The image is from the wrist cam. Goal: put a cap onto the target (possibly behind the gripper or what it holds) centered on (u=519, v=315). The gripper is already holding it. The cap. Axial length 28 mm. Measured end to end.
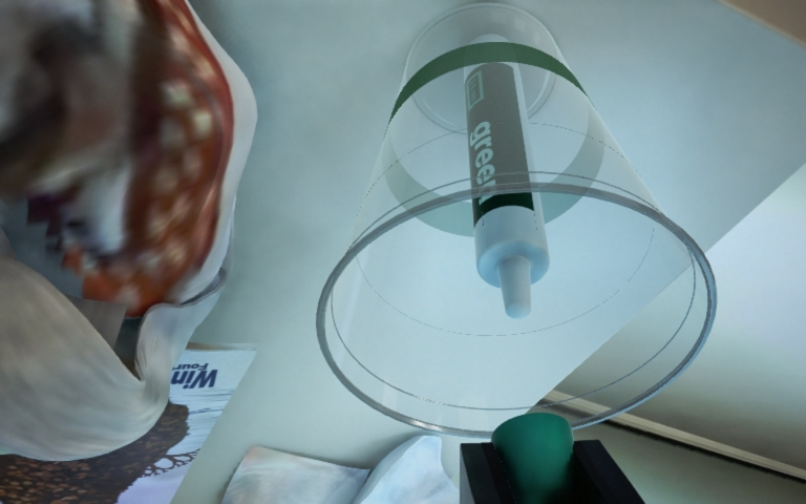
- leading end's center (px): [530, 432]
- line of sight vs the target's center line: 50.7 degrees
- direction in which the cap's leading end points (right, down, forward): [0.01, -0.74, 0.68]
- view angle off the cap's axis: 60.8 degrees
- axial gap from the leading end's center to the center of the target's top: 25.6 mm
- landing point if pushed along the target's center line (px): [518, 337]
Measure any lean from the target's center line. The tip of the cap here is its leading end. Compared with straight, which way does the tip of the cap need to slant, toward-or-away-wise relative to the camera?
Away from the camera
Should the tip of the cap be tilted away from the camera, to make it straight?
Yes
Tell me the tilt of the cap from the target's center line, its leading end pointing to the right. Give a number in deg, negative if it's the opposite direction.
0.5
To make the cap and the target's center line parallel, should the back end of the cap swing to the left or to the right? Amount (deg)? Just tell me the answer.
right, 0.5 degrees
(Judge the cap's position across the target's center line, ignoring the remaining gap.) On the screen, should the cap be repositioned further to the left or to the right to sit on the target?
It should be repositioned further to the right.
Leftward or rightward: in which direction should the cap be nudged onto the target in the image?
Rightward
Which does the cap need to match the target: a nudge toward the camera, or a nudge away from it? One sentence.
It needs a nudge toward the camera.
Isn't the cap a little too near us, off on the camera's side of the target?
No
